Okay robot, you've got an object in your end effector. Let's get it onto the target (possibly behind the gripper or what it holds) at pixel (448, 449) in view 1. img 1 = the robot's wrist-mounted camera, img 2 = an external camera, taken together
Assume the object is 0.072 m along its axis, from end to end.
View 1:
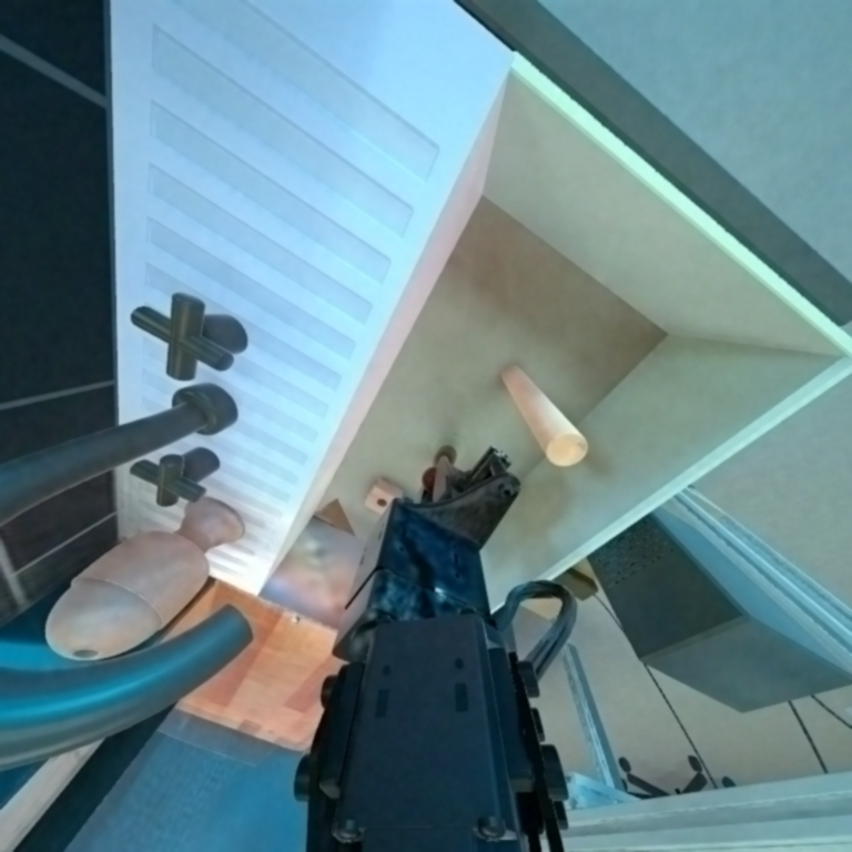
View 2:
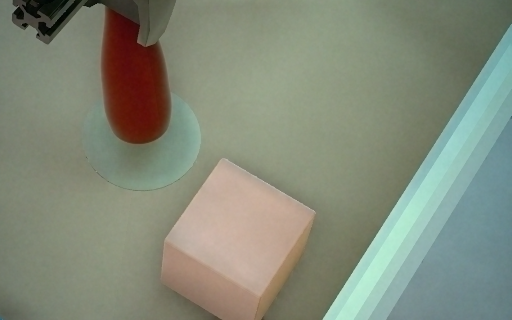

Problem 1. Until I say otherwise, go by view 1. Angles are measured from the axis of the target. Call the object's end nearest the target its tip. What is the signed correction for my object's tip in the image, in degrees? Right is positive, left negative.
-7°
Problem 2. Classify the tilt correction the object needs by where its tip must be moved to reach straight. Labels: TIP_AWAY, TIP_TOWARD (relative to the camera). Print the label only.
TIP_TOWARD
